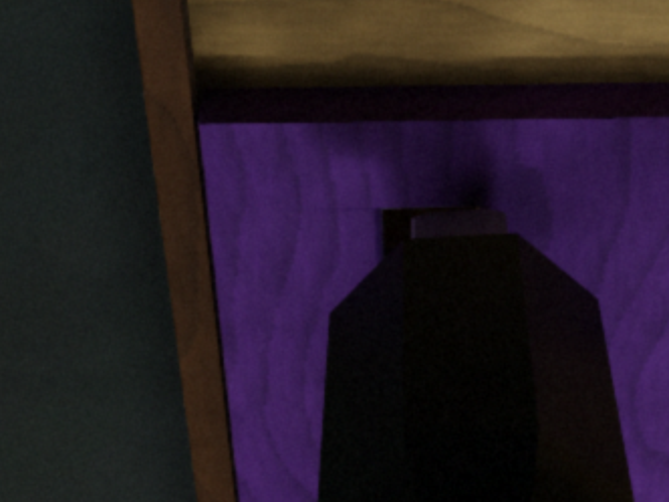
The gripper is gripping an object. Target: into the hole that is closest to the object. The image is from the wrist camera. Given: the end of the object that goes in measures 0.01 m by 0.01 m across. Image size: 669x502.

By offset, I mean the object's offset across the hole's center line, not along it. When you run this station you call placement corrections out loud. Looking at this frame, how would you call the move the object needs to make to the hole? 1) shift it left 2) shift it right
1
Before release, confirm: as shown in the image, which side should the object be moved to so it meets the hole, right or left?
Left
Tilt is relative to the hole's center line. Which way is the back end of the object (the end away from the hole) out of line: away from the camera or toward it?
Toward it
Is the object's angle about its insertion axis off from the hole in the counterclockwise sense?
Yes.
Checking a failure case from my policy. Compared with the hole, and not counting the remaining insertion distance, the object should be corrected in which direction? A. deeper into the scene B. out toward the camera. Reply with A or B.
A
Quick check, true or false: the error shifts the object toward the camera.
True
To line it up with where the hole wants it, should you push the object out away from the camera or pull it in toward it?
Push out
